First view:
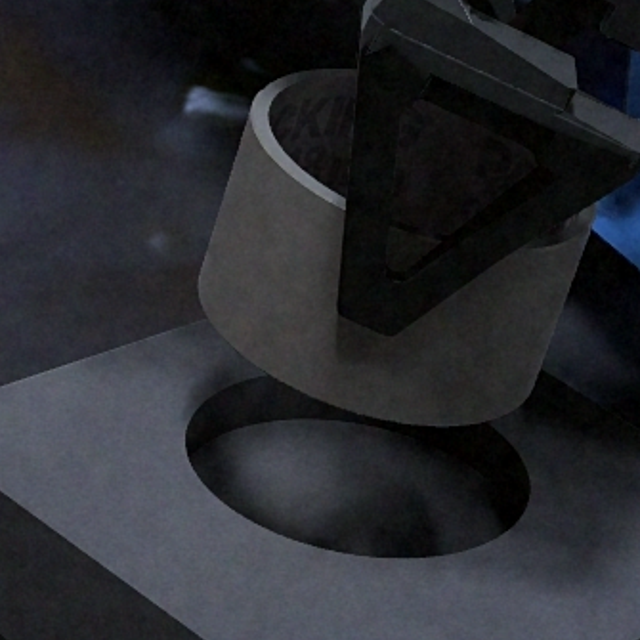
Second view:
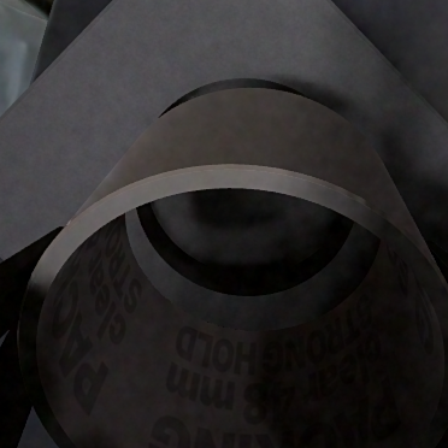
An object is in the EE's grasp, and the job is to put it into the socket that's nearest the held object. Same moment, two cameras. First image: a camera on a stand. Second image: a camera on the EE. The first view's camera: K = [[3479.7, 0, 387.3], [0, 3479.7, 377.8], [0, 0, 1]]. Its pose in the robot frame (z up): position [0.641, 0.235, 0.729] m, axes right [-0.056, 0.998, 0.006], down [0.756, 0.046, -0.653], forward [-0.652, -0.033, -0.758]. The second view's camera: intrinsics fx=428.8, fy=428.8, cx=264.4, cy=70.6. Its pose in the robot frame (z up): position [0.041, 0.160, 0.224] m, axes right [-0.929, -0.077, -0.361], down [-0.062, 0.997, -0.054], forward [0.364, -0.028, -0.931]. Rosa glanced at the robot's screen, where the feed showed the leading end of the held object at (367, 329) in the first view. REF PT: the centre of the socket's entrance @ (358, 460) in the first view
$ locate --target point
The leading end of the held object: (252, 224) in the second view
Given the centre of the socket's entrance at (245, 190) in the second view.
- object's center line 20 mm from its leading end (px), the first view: (391, 258)
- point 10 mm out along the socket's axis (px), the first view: (365, 426)
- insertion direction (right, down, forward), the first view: [-0.17, 0.86, 0.49]
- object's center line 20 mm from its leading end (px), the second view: (248, 270)
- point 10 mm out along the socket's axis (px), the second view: (243, 201)
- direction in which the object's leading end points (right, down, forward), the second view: [0.03, -0.23, 0.97]
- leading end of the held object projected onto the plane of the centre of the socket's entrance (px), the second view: (258, 181)
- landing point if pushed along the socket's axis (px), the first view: (344, 448)
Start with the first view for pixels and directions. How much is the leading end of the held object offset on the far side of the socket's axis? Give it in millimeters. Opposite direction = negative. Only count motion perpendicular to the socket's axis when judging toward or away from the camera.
4.5
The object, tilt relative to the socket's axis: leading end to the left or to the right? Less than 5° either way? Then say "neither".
left
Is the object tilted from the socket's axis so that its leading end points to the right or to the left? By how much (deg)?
left, 7°
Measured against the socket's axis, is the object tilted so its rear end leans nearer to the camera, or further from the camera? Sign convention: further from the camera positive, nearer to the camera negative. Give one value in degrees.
1
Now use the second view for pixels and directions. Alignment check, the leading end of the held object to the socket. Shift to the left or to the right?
left
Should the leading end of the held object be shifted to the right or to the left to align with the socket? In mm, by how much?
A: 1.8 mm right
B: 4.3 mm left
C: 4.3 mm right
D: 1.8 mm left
B
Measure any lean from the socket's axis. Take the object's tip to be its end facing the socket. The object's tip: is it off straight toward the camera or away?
Toward, by 7°.
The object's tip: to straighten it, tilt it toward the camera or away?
Away, by 7°.
